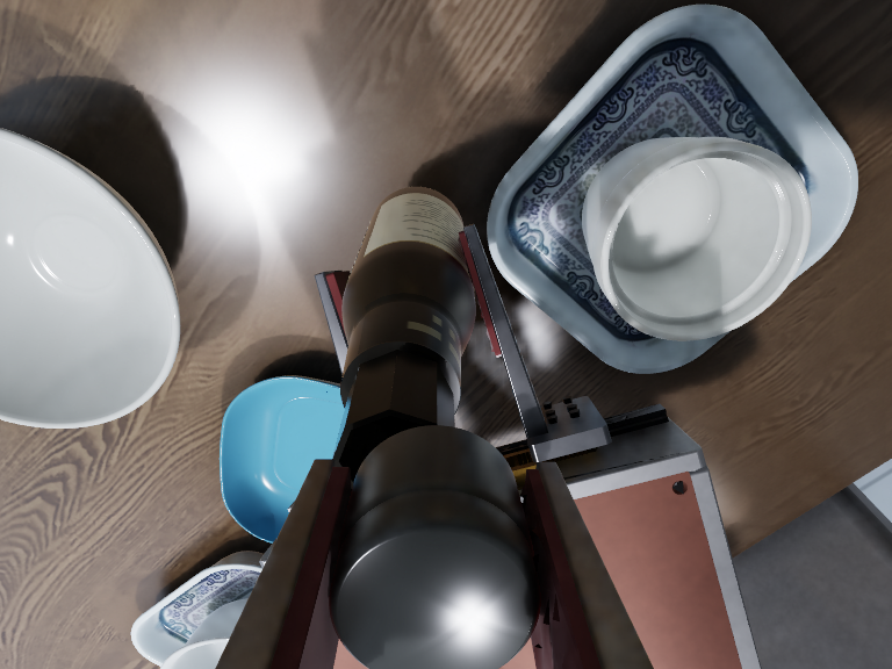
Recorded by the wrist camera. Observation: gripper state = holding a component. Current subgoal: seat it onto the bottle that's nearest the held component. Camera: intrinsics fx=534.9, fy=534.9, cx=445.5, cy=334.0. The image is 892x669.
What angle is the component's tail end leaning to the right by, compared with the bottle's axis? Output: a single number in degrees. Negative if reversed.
0
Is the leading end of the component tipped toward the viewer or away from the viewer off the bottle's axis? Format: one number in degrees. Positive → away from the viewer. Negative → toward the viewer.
+11
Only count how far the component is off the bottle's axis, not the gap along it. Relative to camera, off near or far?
Near
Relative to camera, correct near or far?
Far
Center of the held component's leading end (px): (435, 500)
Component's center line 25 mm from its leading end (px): (435, 603)
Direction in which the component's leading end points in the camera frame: [-0.02, -0.29, 0.96]
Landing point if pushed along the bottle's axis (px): (435, 458)
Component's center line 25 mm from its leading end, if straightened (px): (434, 626)
